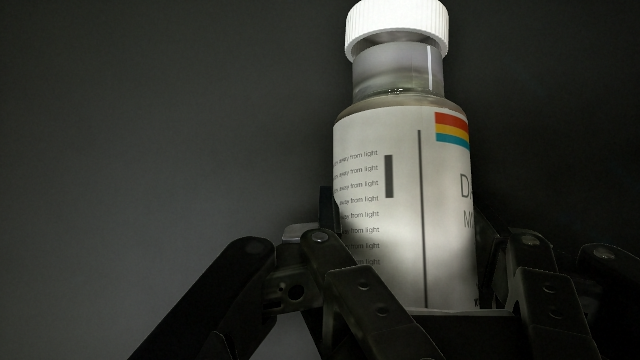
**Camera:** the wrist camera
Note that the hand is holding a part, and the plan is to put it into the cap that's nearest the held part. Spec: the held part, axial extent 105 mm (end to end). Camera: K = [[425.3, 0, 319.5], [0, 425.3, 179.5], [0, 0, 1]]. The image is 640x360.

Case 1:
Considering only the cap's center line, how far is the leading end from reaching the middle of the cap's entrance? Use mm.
3.4 mm
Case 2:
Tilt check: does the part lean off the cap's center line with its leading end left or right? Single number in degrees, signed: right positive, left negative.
-3
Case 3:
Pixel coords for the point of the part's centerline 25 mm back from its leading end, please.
(398, 124)
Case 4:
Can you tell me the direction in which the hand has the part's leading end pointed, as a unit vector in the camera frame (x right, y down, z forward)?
[0.00, -0.98, 0.18]
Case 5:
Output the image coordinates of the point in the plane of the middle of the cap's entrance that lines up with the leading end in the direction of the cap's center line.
(396, 55)
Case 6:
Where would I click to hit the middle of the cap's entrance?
(395, 53)
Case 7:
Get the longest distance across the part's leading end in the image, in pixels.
90
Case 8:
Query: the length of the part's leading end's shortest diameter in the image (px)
39
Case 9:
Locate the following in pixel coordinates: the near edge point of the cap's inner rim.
(396, 30)
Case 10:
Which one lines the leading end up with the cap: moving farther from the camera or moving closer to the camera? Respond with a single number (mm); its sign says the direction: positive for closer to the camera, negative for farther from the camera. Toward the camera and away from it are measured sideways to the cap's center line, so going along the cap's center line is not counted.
1.9
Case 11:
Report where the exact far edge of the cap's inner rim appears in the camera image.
(394, 71)
